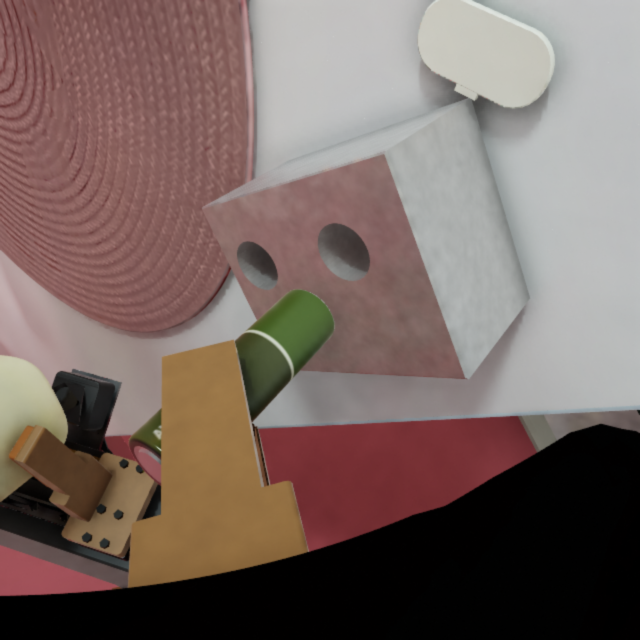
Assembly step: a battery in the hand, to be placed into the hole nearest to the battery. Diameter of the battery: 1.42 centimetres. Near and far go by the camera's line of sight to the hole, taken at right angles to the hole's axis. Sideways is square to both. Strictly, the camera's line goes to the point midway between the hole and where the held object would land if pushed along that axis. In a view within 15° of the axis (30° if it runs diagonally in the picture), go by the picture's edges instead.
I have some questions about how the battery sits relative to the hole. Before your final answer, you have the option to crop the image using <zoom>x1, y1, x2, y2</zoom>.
<zoom>200, 160, 460, 420</zoom>
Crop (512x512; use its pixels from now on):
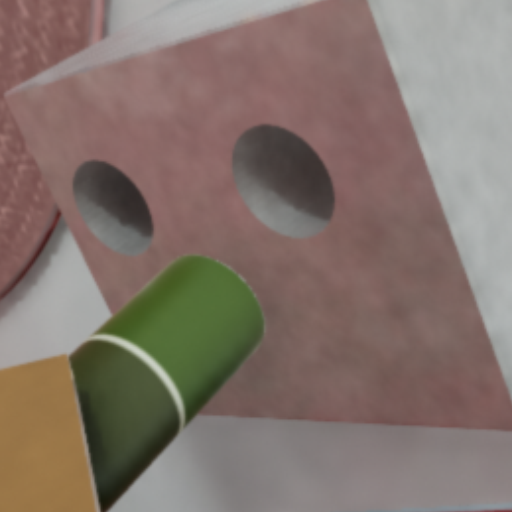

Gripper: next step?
Swing the battery's rear end 4° up in the image, pivoting on its leading end. Shift the battery 6 mm up in the image and 2 mm away from the camera. Then slide it straight in.
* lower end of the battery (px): (223, 296)
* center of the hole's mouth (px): (281, 182)
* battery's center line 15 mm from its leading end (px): (146, 372)
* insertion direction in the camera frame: [0.60, -0.52, 0.61]
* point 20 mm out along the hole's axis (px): (185, 257)
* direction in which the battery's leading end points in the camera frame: [0.55, -0.57, 0.61]
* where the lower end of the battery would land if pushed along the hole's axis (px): (321, 214)
